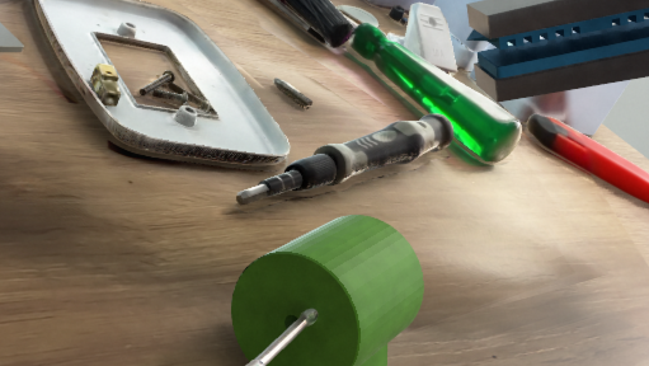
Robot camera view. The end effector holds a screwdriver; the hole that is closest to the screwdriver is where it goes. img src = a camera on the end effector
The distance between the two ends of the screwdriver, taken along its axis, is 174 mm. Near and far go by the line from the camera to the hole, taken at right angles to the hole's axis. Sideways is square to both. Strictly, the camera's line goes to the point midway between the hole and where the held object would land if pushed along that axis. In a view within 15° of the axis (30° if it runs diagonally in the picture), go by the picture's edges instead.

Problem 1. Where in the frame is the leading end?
[313, 313]
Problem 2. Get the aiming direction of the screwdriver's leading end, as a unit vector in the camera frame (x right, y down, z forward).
[0.46, -0.28, 0.84]
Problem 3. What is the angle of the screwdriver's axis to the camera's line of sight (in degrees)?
34.0
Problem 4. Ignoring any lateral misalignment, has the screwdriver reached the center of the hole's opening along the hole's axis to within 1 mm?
yes
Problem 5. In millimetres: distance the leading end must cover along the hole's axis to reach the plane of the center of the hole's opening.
0.1 mm
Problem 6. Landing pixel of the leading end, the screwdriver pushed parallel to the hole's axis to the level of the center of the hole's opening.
[313, 313]
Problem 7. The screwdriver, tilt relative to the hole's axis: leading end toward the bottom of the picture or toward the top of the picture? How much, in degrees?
4.7 deg up
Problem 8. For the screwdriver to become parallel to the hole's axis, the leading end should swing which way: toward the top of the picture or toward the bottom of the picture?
down
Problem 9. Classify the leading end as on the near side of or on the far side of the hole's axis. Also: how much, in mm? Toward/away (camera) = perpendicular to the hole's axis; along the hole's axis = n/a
7.7 mm to the near side
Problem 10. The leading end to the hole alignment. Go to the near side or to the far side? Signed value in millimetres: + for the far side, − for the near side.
7.7
